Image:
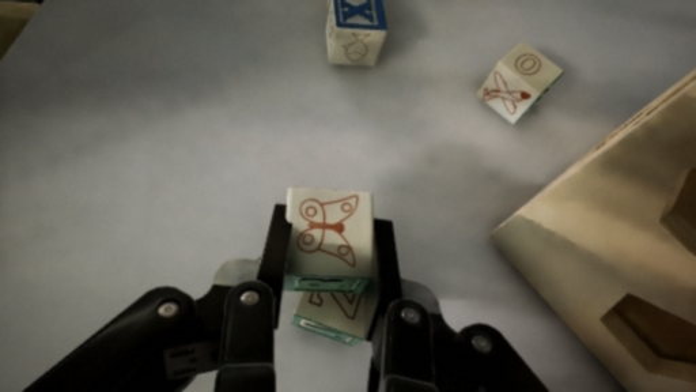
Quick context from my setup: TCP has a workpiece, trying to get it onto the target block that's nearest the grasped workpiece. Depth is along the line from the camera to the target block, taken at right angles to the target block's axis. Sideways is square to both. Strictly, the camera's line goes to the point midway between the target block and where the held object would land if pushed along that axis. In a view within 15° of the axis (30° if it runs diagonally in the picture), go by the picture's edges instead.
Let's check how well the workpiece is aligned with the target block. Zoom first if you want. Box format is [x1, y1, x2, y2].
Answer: [140, 130, 400, 390]
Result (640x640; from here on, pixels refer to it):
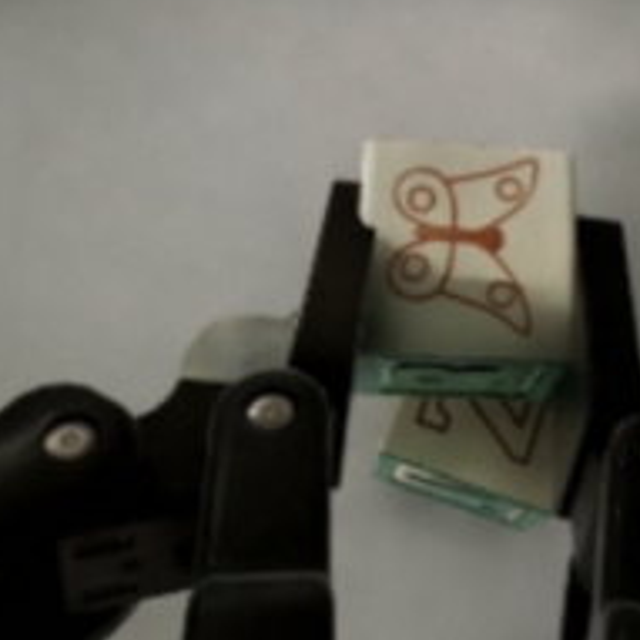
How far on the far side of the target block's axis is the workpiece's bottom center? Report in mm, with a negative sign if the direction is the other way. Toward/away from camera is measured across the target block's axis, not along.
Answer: 8.5
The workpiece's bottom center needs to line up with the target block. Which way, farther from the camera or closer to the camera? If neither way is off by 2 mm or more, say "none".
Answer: closer
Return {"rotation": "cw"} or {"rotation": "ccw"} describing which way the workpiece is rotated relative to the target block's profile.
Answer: {"rotation": "ccw"}
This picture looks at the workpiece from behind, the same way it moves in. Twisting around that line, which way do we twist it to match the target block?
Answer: Clockwise.
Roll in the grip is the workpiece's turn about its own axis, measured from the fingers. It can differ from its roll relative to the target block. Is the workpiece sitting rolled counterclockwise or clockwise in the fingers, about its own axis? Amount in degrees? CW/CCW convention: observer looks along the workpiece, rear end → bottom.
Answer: counterclockwise, 5 degrees
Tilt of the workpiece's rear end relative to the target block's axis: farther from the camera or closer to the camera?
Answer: closer
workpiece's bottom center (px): [451, 304]
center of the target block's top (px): [496, 391]
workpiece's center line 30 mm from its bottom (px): [471, 245]
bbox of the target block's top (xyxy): [374, 275, 607, 517]
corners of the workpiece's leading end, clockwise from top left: [364, 210], [541, 220], [542, 402], [351, 397]
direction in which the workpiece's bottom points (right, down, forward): [-0.15, 0.39, 0.91]
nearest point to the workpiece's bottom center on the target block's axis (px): [501, 383]
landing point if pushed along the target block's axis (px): [448, 314]
